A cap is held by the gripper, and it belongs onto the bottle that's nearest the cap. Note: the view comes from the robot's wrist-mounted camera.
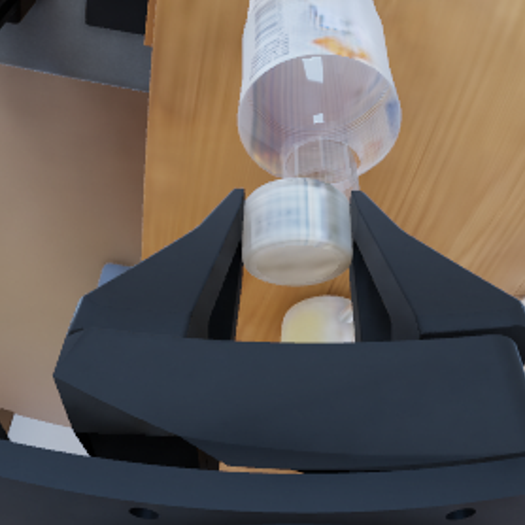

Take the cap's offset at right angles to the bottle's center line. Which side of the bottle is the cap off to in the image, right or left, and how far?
Left, 7.5 mm

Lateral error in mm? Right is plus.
-7.5 mm

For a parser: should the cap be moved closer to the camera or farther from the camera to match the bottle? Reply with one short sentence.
It should be moved farther from the camera.

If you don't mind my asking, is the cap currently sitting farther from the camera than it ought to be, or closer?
closer

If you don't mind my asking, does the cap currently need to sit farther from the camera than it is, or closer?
farther

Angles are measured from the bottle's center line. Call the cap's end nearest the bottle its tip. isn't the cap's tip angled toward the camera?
yes

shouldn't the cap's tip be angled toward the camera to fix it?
no
